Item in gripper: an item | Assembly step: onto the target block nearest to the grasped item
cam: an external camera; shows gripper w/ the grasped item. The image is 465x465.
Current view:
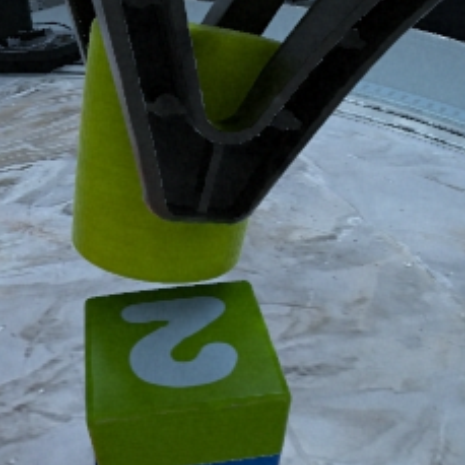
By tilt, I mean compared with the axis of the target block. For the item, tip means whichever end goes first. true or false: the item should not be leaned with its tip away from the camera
false

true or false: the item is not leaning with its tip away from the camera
true

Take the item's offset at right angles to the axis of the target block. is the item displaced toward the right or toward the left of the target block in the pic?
toward the left

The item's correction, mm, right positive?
2.6 mm

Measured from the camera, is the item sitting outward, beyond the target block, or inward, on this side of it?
Outward

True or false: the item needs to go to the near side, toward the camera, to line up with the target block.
True

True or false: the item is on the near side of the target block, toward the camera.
False

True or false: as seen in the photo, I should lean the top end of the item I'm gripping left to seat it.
True

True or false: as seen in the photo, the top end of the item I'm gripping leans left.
False
